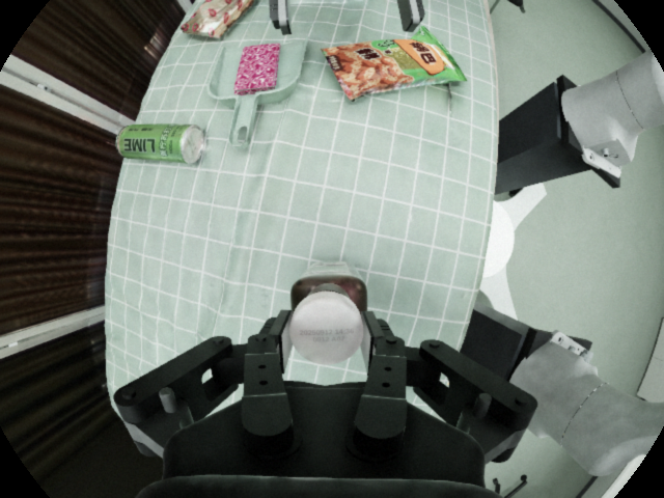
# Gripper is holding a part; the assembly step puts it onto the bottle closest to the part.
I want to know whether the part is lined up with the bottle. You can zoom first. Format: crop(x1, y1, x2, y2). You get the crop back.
crop(260, 260, 380, 380)
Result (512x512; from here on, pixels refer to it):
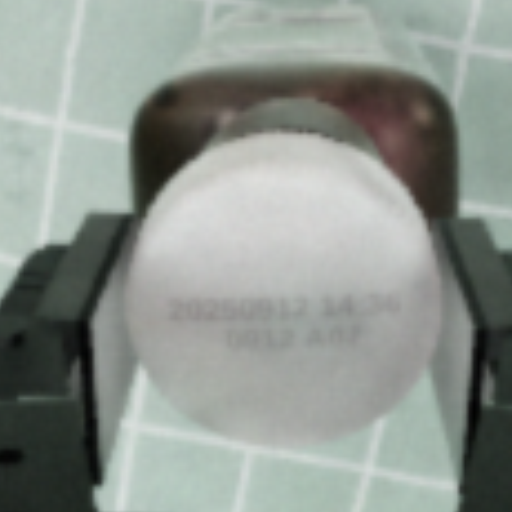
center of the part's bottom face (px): [284, 272]
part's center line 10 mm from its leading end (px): [283, 301]
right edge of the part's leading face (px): [431, 286]
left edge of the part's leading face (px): [136, 254]
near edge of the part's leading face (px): [302, 131]
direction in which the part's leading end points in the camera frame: [-0.01, -0.11, 0.99]
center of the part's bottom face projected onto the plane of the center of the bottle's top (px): [289, 236]
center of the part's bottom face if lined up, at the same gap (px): [282, 270]
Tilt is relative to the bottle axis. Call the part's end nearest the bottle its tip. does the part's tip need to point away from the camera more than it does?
yes
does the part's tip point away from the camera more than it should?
no
